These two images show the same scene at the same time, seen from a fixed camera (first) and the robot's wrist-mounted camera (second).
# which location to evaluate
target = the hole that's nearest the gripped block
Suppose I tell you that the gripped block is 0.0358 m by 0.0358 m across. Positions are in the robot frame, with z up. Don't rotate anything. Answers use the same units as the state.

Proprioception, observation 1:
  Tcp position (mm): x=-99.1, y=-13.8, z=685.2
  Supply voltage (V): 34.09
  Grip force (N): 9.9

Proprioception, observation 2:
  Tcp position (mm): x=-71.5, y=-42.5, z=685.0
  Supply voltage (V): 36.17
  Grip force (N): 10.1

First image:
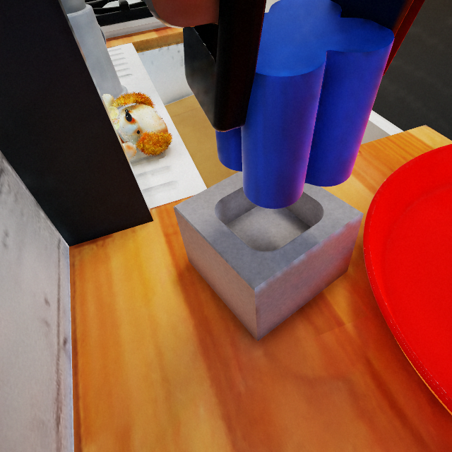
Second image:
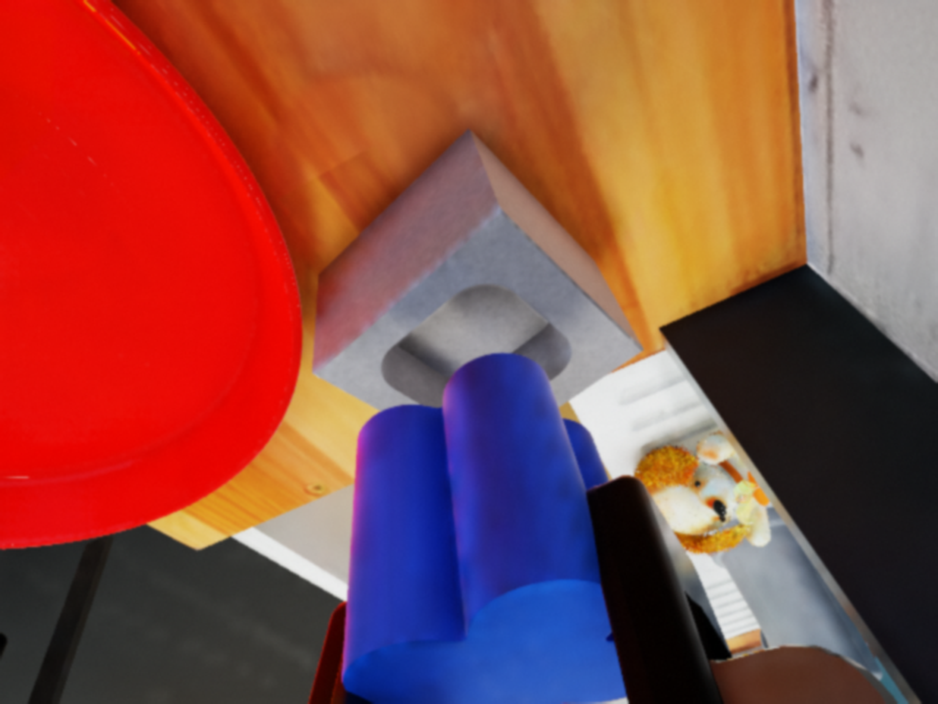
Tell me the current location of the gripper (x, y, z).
x=-71.5, y=-42.5, z=685.0
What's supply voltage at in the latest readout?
36.17 V
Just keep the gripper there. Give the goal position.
x=-71.5, y=-42.5, z=685.0
